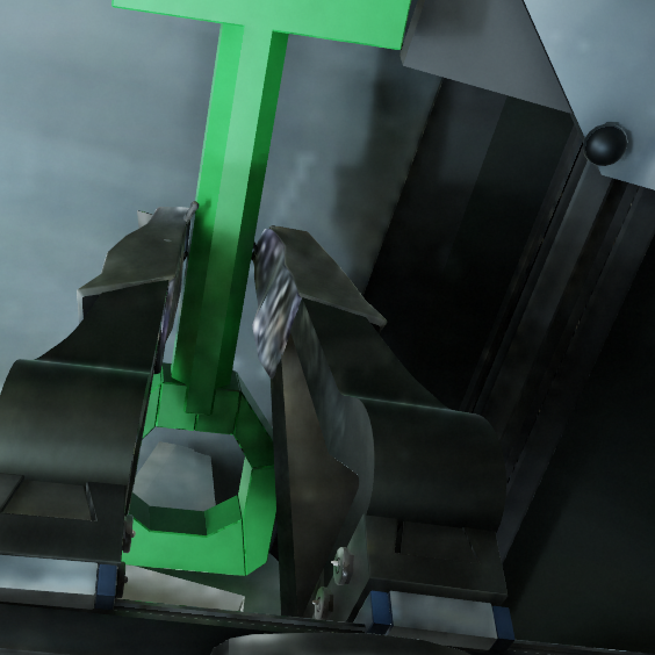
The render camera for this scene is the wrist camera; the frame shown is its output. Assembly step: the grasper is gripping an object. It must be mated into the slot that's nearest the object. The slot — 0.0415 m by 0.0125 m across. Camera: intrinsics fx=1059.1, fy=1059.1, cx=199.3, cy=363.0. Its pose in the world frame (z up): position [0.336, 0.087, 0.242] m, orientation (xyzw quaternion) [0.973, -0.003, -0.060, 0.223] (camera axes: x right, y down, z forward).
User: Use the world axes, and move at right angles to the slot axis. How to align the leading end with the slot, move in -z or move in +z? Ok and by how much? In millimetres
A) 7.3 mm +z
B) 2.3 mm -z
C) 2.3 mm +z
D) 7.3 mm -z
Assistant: A
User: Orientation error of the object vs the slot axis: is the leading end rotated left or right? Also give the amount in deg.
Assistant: 6 degrees right
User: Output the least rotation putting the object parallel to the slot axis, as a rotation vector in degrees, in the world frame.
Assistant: [5, -2, -6]
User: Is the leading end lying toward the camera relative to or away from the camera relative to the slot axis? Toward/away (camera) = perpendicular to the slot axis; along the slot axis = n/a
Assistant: away
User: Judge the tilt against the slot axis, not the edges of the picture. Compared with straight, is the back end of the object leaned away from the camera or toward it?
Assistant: Away from the camera
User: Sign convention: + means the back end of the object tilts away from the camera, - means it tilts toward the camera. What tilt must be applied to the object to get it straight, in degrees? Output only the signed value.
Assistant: -5
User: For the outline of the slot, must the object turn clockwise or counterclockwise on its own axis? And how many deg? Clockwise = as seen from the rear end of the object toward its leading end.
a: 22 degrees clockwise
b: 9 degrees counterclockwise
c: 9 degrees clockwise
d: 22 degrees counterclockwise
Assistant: c
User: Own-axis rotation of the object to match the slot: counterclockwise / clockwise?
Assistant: clockwise
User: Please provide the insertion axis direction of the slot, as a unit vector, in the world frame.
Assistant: [-0.27, -0.96, 0.00]
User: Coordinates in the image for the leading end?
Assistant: (172, 556)
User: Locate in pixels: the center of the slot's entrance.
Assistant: (149, 589)
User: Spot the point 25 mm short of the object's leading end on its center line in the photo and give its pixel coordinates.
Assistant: (187, 454)
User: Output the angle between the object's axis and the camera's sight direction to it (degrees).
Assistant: 59
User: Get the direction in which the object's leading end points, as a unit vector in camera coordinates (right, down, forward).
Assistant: [-0.14, 0.92, 0.36]
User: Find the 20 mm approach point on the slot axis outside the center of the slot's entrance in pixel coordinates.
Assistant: (170, 514)
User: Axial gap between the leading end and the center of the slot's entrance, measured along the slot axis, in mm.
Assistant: 4.5 mm
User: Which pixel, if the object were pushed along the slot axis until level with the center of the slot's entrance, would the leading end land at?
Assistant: (167, 571)
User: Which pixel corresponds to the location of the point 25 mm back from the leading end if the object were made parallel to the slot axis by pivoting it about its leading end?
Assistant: (199, 462)
